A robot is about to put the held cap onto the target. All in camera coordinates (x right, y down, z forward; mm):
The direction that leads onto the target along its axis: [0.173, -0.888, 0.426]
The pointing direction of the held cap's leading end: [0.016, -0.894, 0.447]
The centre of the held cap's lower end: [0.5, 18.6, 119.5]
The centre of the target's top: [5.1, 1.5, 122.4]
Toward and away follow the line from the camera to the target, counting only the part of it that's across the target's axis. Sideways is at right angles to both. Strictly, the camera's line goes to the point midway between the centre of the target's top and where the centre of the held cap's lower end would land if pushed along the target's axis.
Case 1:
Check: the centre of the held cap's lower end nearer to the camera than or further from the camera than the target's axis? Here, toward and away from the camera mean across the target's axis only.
further
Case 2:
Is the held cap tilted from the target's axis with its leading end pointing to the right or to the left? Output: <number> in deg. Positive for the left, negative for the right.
9
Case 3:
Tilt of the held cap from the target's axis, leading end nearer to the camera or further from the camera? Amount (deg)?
1° further
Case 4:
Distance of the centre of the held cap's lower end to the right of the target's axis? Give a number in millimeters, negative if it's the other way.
-1.4
